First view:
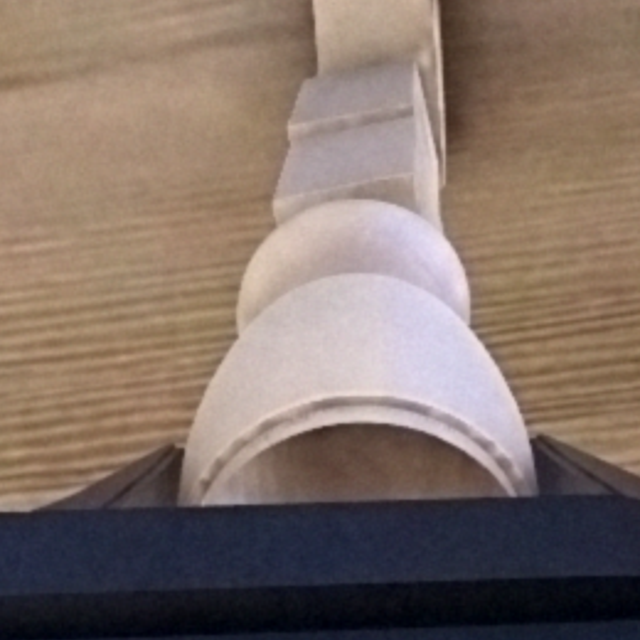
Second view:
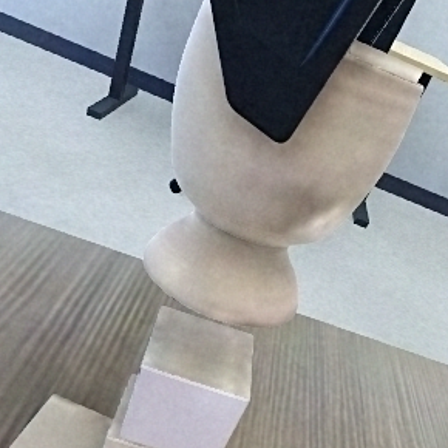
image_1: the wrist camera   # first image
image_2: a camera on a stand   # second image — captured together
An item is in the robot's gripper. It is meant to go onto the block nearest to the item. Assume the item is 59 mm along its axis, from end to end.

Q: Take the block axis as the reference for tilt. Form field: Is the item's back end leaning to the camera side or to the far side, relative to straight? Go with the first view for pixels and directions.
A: The back end leans 2° to the camera side.

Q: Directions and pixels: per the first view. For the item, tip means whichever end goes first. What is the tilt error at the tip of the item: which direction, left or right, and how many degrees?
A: Left, 5°

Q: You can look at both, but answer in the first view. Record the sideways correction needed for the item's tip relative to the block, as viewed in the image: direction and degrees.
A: Right, 5°

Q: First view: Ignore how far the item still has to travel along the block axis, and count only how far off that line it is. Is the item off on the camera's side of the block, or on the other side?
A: the camera's side
